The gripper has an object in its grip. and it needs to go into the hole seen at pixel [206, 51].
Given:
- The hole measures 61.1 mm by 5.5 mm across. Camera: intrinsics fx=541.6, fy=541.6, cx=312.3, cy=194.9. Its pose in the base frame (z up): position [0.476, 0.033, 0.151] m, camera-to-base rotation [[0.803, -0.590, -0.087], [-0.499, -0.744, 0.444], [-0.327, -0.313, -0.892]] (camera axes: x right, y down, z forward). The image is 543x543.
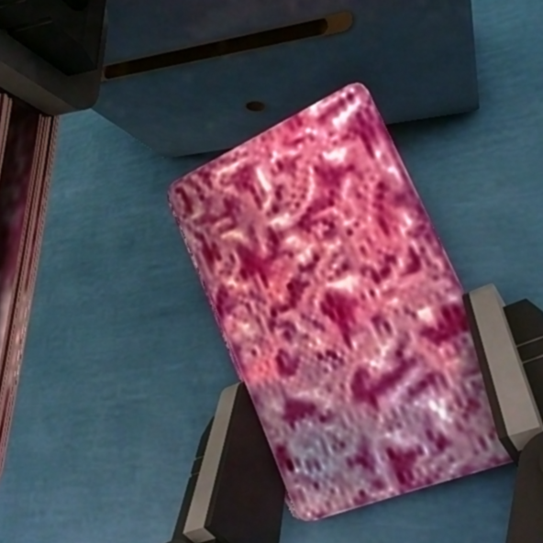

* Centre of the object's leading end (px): (255, 137)
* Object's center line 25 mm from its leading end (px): (296, 232)
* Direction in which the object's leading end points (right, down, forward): [-0.40, -0.91, 0.13]
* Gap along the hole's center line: 19.7 mm
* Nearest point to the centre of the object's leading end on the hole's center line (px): (202, 124)
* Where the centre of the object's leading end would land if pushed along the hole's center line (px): (257, 67)
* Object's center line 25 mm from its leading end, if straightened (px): (253, 238)
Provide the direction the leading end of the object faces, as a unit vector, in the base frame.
[0.20, 0.93, 0.30]
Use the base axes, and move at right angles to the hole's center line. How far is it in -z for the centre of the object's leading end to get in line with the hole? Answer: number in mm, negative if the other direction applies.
-10.5
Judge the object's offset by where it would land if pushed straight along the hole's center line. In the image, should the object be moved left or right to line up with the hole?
Left
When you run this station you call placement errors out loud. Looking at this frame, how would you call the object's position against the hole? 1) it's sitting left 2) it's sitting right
2
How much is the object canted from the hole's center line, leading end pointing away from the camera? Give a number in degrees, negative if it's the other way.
-7
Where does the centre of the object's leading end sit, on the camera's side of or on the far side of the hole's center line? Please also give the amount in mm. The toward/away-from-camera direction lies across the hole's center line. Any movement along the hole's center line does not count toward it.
Far side, 5.2 mm
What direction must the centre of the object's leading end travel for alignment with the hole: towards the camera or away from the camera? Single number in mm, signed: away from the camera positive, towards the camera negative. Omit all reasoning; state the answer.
-5.2
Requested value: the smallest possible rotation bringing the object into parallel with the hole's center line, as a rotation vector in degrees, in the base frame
[-15, 9, -18]
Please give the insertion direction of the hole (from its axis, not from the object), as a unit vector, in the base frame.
[0.52, 0.86, 0.00]
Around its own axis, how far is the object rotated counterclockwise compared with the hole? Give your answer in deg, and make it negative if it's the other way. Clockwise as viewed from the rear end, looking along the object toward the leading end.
5
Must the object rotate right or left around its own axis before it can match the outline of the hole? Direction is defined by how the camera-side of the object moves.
Right
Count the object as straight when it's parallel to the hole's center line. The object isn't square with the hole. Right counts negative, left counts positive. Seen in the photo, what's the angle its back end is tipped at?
-24°
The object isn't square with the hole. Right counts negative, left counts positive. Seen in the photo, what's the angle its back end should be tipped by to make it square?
24°
